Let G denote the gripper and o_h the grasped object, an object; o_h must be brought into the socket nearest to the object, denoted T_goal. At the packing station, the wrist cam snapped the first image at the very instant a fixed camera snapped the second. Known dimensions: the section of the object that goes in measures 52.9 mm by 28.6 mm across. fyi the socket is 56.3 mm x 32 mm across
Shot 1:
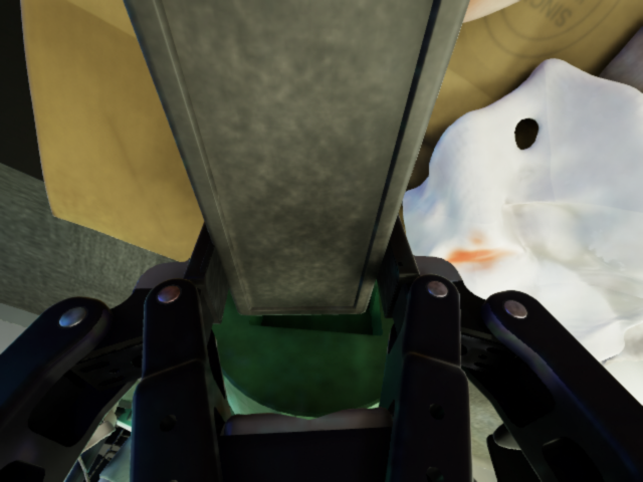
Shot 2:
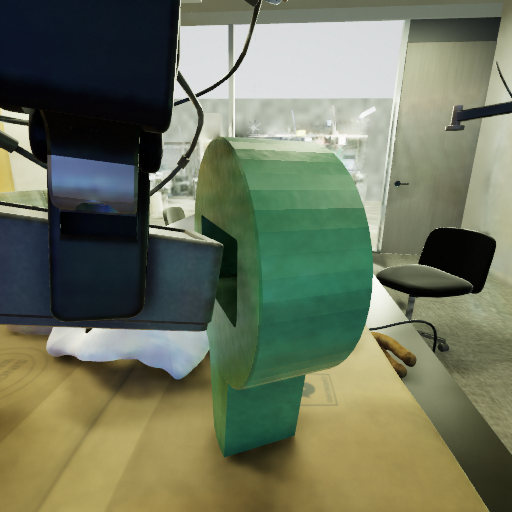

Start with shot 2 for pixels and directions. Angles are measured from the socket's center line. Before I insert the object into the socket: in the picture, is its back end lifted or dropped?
Lifted

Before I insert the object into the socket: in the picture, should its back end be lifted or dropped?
Dropped

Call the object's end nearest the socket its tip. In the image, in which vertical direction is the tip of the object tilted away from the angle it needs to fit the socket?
Down

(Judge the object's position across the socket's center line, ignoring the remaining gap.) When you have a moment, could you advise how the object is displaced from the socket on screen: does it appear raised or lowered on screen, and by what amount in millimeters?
Lowered, 3.0 mm

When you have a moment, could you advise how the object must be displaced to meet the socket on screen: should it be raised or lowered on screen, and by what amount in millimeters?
Raised, 3.0 mm

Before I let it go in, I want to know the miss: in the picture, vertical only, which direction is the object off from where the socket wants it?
Down

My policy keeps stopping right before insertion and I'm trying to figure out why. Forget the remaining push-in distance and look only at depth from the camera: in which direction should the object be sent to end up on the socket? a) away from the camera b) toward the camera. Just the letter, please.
a

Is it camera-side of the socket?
Yes.

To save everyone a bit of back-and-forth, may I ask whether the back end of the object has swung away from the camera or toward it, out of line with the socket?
Toward

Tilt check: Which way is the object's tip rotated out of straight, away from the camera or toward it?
The tip is rotated 3° away from the camera.

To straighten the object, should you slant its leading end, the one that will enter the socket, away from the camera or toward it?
toward
